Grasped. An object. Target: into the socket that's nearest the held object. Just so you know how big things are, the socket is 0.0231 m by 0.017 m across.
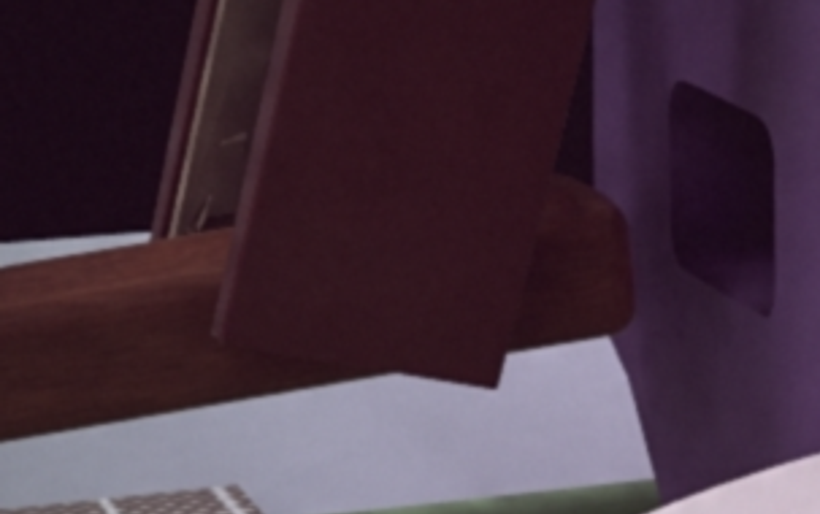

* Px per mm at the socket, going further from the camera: 4.5
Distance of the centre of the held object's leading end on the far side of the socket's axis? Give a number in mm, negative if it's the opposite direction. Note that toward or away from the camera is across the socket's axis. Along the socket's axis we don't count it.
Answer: +8.4
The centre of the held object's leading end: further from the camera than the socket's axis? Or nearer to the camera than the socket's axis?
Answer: Further
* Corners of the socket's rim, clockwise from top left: (669, 73), (777, 124), (774, 325), (668, 261)
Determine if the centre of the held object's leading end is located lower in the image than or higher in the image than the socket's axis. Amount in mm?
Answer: 3.5 mm lower
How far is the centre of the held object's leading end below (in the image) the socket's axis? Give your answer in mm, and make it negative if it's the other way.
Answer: +3.5
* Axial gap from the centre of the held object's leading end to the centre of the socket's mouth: 6.5 mm
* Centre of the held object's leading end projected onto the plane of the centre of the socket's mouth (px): (687, 239)
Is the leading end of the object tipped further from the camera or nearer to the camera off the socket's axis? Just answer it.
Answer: Nearer
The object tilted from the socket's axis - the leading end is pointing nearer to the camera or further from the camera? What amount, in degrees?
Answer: 3° nearer
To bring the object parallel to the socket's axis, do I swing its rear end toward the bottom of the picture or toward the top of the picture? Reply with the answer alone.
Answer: Up
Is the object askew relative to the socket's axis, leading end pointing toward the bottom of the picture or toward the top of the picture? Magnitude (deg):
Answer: 5° up
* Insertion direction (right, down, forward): [0.90, -0.11, 0.42]
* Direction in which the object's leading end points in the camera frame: [0.91, -0.18, 0.37]
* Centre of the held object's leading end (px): (619, 246)
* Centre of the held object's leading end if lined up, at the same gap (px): (650, 202)
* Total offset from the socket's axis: 9.1 mm
